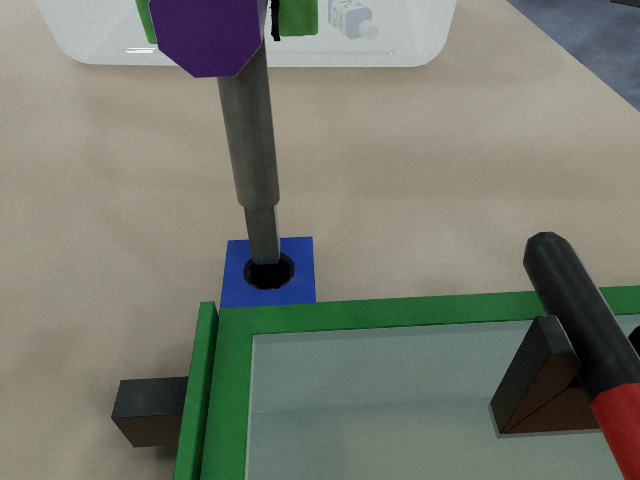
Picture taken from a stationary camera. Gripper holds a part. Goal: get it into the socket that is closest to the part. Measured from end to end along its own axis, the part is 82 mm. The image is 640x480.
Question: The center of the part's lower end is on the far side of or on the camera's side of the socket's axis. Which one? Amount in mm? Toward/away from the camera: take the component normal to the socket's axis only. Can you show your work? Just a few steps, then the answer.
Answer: Leading end at [267, 257], socket at [269, 269]
Gap along the axis ≈ 7.4 mm
Pushed straight in, it lands at [269, 273]
Its miss has a component of 4.1 px towards the camera
Scale that way ≈ 2.45 px/mm
Offset = 4.1 / 2.45 = 1.7 mm
Answer: 1.7 mm to the camera's side

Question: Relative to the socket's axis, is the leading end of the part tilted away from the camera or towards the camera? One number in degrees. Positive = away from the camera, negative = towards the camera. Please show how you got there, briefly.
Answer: If it were straight, the part would be seen about 43° from end-on
It's seen about 49° from end-on
Its rear end leans 49 - 43 = 6° away from the camera, so its leading end points towards the camera
Answer: -6

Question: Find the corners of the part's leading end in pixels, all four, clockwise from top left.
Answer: [256, 250], [279, 249], [279, 265], [254, 266]

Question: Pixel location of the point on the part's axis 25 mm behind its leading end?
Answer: [257, 186]

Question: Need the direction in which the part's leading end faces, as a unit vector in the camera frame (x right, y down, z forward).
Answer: [0.03, 0.77, 0.63]

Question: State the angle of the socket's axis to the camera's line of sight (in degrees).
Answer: 41
